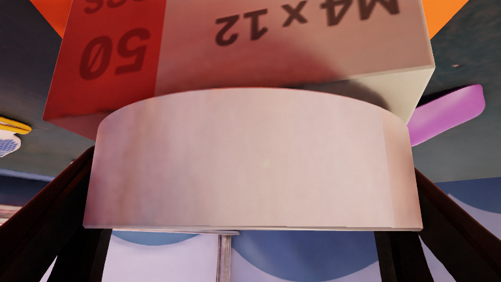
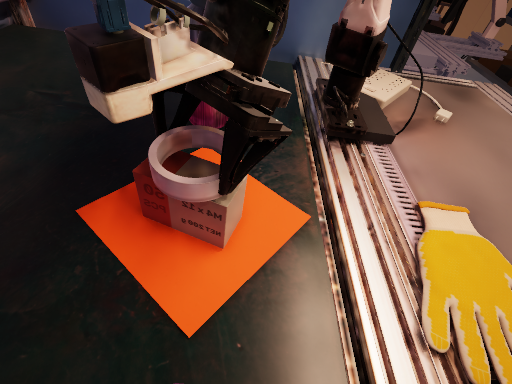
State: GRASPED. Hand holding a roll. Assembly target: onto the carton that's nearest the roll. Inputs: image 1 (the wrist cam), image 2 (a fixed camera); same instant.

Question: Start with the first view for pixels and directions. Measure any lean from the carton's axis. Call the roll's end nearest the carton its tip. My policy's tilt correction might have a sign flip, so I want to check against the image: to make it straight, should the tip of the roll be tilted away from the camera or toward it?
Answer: The tip should be tilted away from the camera.
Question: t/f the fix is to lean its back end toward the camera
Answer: true
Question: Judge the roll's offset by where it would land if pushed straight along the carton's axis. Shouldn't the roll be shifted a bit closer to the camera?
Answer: No
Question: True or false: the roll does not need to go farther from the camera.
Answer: False
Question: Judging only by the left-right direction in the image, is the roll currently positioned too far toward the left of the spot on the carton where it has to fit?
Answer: No
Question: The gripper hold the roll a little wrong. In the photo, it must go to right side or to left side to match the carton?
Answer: Left side
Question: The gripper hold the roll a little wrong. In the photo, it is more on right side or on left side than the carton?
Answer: Right side
